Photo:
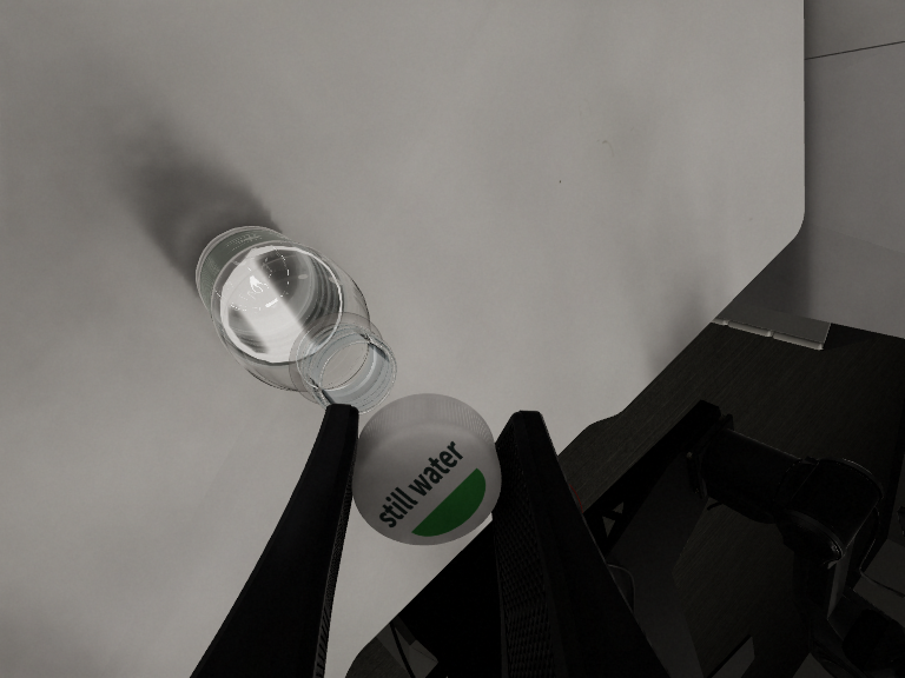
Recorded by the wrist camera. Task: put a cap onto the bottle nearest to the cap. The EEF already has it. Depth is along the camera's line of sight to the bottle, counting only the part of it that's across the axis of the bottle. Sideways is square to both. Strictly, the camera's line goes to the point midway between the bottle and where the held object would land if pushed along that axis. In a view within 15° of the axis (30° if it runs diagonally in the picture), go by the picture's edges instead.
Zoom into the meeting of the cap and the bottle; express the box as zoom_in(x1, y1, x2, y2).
zoom_in(210, 260, 520, 570)
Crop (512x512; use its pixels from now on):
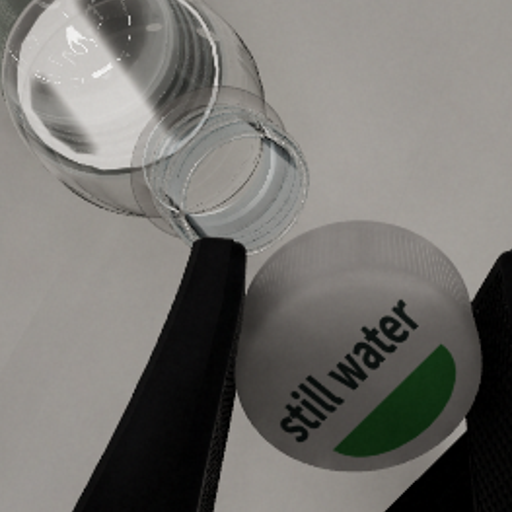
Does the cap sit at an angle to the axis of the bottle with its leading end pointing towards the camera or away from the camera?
Away
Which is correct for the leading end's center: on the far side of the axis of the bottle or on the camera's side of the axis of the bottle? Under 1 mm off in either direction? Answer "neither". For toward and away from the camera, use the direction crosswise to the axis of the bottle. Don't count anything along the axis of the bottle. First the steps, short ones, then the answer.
Leading end at [357, 321], bottle at [246, 196]
Gap along the axis ≈ 42.0 mm
Pushed straight on, it lands at [245, 209]
Its miss has a component of 8.9 px away from the camera
Scale that way ≈ 4.76 px/mm
Offset = 8.9 / 4.76 = 1.9 mm
Final answer: Far side
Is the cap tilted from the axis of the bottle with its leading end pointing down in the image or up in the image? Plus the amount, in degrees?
Up, 23 degrees
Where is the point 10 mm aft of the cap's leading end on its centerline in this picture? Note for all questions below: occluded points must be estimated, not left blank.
[359, 368]
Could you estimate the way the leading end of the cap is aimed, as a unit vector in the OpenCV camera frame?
[-0.08, -0.35, 0.93]
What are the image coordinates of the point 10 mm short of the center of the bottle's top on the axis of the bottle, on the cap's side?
[268, 217]
